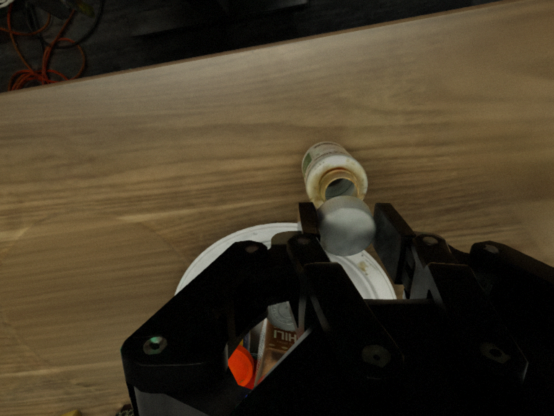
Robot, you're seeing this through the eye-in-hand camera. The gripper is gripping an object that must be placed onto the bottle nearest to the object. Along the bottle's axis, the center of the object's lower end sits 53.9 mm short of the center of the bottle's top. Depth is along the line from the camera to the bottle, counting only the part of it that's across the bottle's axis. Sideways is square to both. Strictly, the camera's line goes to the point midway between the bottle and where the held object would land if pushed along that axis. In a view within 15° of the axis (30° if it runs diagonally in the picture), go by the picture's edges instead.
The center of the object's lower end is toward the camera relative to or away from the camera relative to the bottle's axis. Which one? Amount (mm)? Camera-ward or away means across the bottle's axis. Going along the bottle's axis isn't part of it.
Toward, 5 mm
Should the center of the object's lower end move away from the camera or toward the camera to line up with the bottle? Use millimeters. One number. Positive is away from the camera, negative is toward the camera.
5
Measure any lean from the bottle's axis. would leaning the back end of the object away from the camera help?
no
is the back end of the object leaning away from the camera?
yes
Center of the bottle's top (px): (341, 194)
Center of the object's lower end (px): (342, 220)
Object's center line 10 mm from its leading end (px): (346, 232)
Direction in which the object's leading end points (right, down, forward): [-0.02, -0.48, 0.87]
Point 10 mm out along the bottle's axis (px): (343, 198)
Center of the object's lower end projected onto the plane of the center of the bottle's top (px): (329, 191)
